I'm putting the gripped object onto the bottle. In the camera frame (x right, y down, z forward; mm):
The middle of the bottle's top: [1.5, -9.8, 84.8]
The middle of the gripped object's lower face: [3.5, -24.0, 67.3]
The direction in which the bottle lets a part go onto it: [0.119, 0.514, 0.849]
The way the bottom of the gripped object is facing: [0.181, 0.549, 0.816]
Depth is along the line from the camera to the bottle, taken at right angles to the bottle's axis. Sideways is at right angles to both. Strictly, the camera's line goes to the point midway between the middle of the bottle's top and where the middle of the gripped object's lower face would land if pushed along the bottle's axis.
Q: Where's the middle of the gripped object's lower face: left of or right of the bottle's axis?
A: right
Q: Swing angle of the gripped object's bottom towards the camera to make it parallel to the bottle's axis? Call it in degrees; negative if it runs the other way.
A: -3
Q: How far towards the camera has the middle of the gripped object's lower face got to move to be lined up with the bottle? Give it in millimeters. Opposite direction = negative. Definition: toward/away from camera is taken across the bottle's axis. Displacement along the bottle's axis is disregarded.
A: 2.7
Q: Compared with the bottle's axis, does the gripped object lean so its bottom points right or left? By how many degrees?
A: right, 3°
